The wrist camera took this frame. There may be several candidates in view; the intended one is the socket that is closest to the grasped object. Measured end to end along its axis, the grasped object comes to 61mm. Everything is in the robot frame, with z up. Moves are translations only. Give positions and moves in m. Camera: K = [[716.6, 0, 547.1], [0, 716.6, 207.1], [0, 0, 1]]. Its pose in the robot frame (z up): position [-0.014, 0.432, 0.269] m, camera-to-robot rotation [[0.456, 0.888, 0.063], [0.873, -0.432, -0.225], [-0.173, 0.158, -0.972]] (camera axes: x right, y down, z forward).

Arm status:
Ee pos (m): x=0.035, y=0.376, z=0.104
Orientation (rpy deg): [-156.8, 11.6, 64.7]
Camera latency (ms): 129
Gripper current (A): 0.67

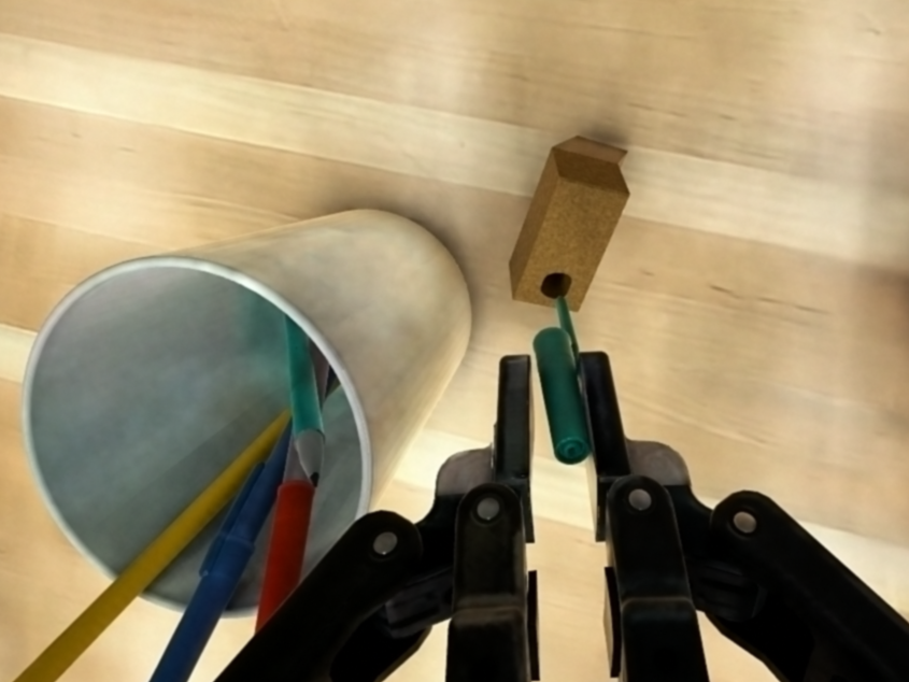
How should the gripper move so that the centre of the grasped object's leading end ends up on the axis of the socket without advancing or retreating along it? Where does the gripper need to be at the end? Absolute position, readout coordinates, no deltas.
x=0.038, y=0.374, z=0.103

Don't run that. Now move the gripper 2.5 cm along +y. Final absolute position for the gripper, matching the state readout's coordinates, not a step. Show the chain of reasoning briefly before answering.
Now at x=0.035, y=0.376, z=0.104
Move by x=0.000, y=0.025, z=0.000
x: 0.035 + 0.000 = 0.035
y: 0.376 + 0.025 = 0.401
z: 0.104 + 0.000 = 0.104
So: x=0.035, y=0.401, z=0.104
